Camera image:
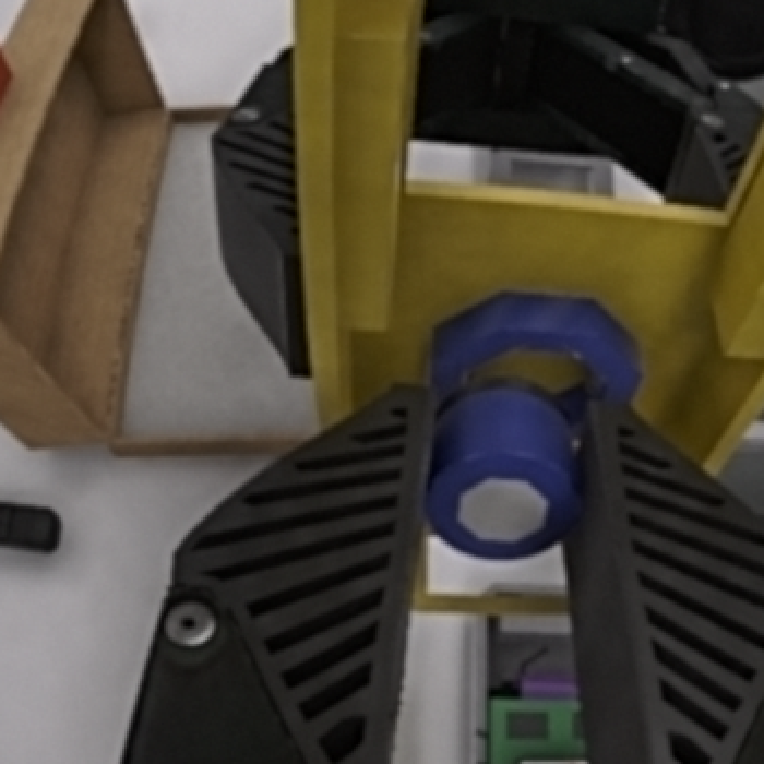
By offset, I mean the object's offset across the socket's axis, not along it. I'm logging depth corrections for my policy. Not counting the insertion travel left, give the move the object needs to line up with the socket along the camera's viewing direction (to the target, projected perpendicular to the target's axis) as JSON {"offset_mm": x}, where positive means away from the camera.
{"offset_mm": 7.9}

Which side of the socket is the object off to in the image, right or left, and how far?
Left, 5.2 mm

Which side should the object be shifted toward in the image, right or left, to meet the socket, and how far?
Right, 5.2 mm

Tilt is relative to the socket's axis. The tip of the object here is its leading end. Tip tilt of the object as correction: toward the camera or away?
As correction, the tip should be tilted 19° toward the camera.

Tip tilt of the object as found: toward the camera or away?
As found, the tip is tilted 19° away from the camera.

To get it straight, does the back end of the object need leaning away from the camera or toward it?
Away from the camera
